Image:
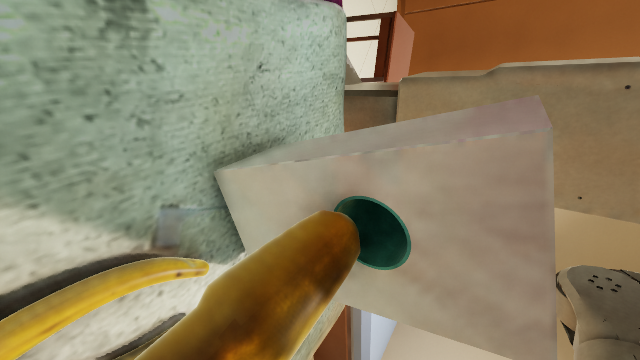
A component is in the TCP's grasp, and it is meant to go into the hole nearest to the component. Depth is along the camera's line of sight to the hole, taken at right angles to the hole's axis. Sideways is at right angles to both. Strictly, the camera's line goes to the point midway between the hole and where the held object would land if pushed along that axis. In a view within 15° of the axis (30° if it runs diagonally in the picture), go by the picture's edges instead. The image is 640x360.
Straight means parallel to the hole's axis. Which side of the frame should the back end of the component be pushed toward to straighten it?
Right
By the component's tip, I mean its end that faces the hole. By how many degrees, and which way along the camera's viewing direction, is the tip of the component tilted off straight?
13° toward the camera
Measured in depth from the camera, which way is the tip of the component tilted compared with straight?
Toward the camera
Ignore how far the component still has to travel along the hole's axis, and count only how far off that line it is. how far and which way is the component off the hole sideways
7.4 mm left
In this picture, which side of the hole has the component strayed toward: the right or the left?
It has strayed toward the left.
